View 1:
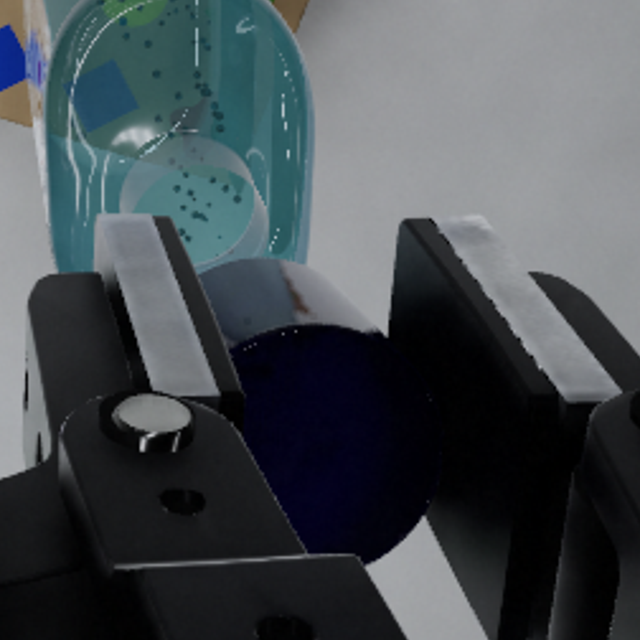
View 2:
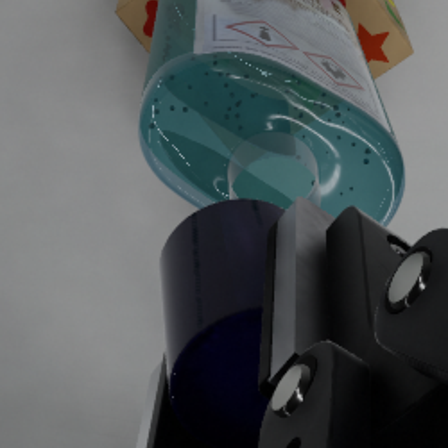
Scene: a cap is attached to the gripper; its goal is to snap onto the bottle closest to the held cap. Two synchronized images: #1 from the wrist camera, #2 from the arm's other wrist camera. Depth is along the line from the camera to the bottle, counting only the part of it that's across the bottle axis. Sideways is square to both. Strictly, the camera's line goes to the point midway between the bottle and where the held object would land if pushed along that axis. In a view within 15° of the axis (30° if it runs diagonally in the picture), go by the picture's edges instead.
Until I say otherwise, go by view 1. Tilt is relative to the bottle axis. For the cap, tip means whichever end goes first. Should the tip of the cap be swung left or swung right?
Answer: It should be swung right.

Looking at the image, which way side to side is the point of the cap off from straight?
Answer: Left

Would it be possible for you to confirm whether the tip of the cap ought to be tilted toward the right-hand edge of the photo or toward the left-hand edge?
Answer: It ought to be tilted toward the right-hand edge.

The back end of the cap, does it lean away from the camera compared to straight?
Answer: No

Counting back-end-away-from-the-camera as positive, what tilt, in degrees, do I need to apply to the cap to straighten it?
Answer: 7 degrees

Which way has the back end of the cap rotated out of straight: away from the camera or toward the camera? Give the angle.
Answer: Toward the camera, 7°

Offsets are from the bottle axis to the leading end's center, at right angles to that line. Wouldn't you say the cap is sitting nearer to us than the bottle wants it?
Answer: No

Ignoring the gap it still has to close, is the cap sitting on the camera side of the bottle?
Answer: No
